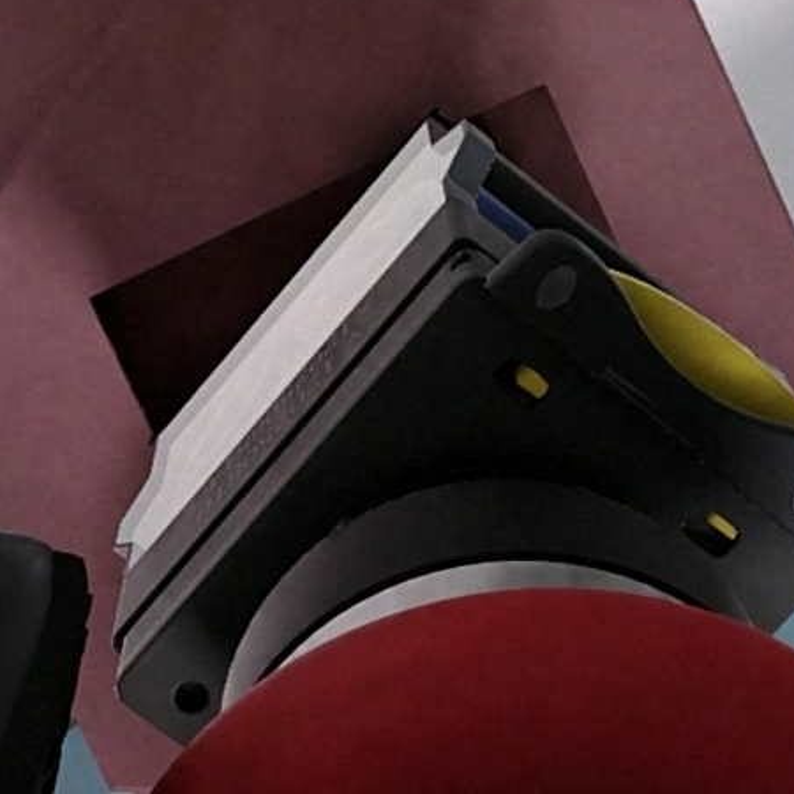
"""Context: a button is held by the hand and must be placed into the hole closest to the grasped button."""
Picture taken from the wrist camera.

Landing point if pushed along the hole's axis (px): [408, 372]
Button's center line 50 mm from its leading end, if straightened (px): [625, 502]
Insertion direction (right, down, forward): [-0.16, 0.02, 0.99]

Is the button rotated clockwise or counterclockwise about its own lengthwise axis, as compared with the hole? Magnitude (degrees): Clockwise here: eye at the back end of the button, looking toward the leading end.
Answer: Counterclockwise, 27°
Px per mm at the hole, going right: 12.0

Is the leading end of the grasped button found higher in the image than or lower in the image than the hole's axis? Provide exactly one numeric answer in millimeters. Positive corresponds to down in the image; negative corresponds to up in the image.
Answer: 0.4

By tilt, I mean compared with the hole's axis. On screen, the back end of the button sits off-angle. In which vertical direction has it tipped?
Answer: Down

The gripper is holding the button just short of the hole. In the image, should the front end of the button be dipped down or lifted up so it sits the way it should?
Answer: down

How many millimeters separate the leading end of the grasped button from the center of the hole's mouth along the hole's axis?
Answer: Unclear when looking along the axis: probably 0 to 15 mm. A look from the side would settle it.

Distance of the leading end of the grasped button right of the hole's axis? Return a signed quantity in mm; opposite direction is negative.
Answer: 0.5

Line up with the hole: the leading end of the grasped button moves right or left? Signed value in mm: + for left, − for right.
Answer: 0.5
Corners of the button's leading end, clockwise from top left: [434, 102], [727, 338], [439, 658], [148, 440]
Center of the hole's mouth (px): [402, 367]
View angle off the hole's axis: 12°
